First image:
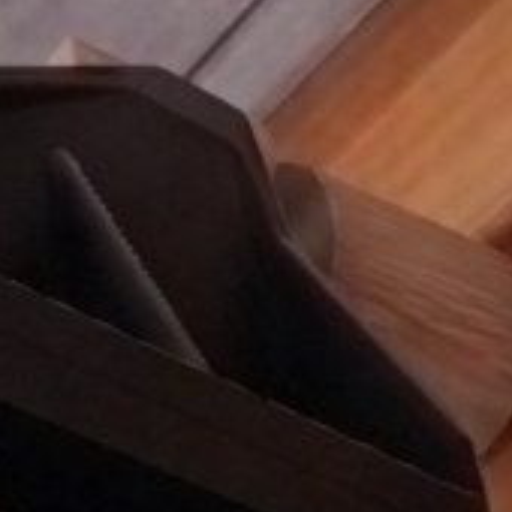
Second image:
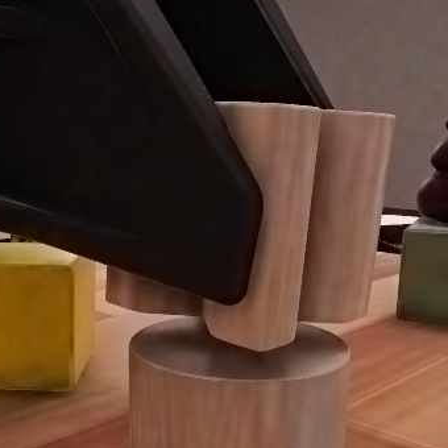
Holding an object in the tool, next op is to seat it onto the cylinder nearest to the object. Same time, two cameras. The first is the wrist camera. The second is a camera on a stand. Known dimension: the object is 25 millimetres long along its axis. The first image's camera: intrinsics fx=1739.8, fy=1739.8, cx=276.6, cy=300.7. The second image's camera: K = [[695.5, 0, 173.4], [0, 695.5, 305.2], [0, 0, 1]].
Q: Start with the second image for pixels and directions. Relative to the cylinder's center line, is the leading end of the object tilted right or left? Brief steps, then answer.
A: Leading end at (237, 308)
20 mm back along its center line: (252, 148)
If it were straight, that would be at (242, 148)
The difference has a component of 9.6 px right
At about 8.35 px/mm, that's 9.6 / 8.35 = 1.1 mm
Its rear end leans asin(1.1 / 20) = 3° that way, so its leading end points left
Final answer: left
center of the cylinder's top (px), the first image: (250, 283)
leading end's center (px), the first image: (219, 275)
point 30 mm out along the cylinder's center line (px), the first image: (11, 191)
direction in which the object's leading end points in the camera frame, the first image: [0.79, 0.32, 0.52]
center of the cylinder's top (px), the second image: (238, 341)
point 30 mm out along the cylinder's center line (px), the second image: (246, 98)
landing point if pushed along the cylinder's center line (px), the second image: (236, 340)
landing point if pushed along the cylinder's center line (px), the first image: (250, 287)
